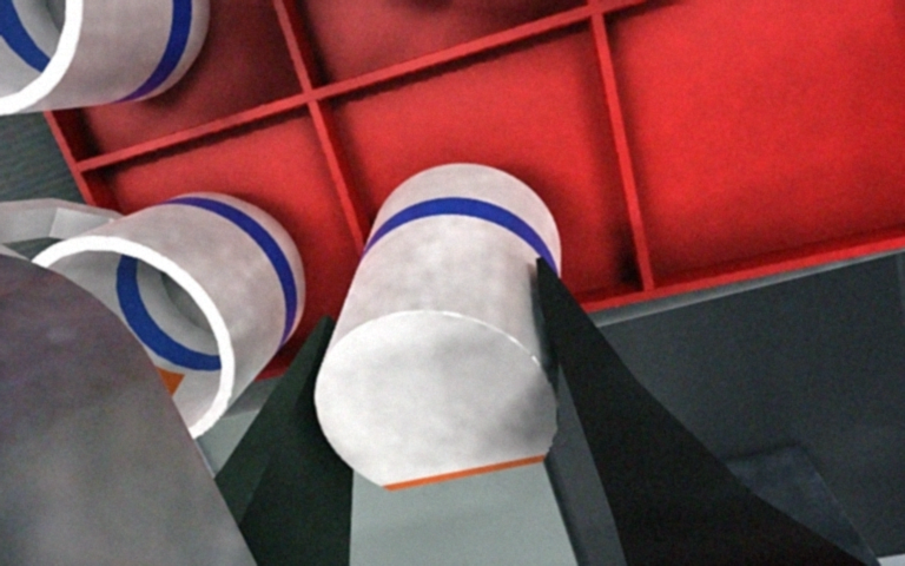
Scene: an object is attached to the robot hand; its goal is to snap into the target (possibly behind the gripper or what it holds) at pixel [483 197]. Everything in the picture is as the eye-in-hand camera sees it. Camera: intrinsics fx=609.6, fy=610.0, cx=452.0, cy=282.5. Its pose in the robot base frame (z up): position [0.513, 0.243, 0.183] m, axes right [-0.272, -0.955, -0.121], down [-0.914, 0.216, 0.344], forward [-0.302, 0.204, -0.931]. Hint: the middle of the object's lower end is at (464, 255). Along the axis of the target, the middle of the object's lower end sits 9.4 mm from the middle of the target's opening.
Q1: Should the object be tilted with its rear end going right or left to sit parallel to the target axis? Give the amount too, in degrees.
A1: Left, 4°

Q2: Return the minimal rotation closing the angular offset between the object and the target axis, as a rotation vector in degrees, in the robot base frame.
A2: [1, 8, 0]

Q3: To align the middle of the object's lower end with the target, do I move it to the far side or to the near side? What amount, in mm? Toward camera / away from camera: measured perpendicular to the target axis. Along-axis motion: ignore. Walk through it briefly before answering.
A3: Leading end at (464, 255), target at (483, 197)
Gap along the axis ≈ 9.4 mm
Pushed straight in, it lands at (467, 245)
Its miss has a component of 50.2 px to the far side
Scale that way ≈ 3.41 px/mm
Offset = 50.2 / 3.41 = 14.7 mm
Answer: Near side, 14.7 mm

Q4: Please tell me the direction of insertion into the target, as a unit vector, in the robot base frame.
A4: [0.00, 0.00, -1.00]

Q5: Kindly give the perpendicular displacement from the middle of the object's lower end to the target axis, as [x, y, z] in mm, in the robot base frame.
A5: [12.3, -8.0, 0.0]

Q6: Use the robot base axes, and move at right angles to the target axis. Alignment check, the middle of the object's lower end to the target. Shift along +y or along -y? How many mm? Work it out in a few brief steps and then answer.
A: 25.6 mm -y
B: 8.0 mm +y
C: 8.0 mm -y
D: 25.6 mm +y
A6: Move right ≈ -0.1 mm, along [-0.55, -0.83, 0.00]
Move to the far side ≈ -14.7 mm, along [-0.83, 0.55, 0.00]
y: -0.1 × -0.83 + -14.7 × 0.55 = -8.0 mm
Answer: C

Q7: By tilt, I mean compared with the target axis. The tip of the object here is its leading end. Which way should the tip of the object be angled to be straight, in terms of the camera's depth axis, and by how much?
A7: Away from the camera, 8°

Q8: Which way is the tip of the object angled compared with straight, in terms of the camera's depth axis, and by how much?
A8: Toward the camera, 8°

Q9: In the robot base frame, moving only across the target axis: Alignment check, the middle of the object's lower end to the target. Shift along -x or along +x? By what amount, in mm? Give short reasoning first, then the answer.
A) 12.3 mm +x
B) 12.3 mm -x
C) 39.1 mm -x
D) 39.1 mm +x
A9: Move right ≈ -0.1 mm, along [-0.55, -0.83, 0.00]
Move to the far side ≈ -14.7 mm, along [-0.83, 0.55, 0.00]
x: -0.1 × -0.55 + -14.7 × -0.83 = 12.3 mm
Answer: A
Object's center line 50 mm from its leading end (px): (444, 363)
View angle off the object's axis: 26°
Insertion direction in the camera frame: [0.12, -0.34, 0.93]
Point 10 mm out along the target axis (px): (480, 205)
